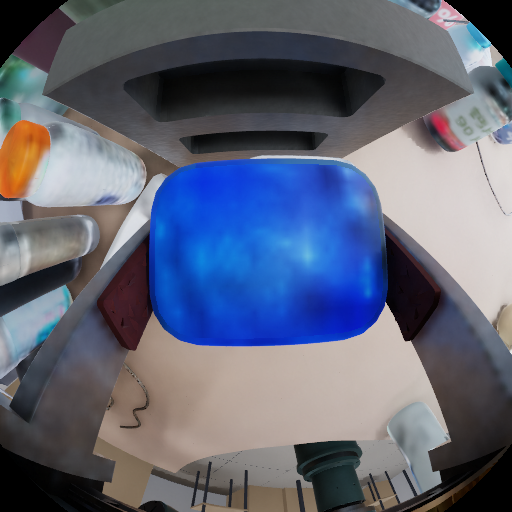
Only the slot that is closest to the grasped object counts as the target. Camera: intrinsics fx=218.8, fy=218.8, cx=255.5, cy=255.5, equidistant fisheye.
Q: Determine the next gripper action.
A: Swing the grasped object's back end 13.8 degrees away from the viewer, pivoting on its leading end. Shift the grasped object 1.9 mm to the left and 13.5 mm toward the viewer. Then guide it straight in.
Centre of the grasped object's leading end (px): (265, 174)
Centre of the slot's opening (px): (255, 90)
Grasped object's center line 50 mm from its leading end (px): (270, 333)
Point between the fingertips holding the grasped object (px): (267, 236)
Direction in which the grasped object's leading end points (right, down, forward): [-0.03, -1.00, 0.04]
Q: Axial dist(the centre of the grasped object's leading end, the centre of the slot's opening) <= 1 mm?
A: No
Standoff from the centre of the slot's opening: 22.9 mm
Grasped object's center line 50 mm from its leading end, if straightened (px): (269, 319)
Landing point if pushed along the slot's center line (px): (262, 110)
